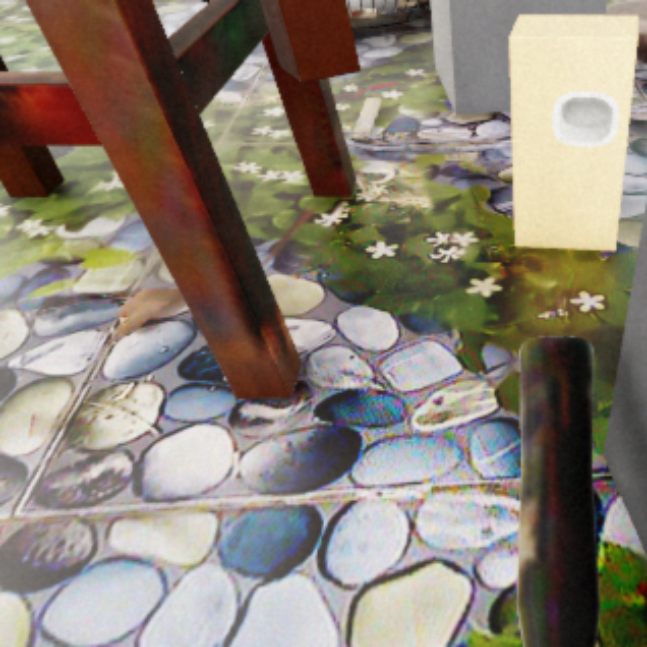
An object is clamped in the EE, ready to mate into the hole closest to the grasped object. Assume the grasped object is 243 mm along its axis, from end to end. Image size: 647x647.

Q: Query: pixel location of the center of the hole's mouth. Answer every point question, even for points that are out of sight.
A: [585, 120]

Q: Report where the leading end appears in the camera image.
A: [556, 350]

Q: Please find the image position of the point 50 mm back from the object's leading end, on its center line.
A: [556, 462]

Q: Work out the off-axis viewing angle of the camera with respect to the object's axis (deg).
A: 52°

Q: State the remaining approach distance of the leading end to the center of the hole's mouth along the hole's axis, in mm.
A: Unclear from this far: probably 179 to 222 mm. A closer look would settle it.

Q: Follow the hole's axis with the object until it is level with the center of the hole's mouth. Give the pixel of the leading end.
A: [584, 145]

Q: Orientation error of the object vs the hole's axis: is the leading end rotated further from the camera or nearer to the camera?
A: nearer

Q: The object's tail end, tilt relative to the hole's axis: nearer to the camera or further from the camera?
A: further

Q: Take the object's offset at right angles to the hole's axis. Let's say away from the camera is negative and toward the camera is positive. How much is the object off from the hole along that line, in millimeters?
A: -14.3 mm

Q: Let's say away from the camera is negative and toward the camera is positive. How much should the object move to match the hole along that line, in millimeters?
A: +14.3 mm

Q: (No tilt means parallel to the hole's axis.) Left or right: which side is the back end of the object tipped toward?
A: Right

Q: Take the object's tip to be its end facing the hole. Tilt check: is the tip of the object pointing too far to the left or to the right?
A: left
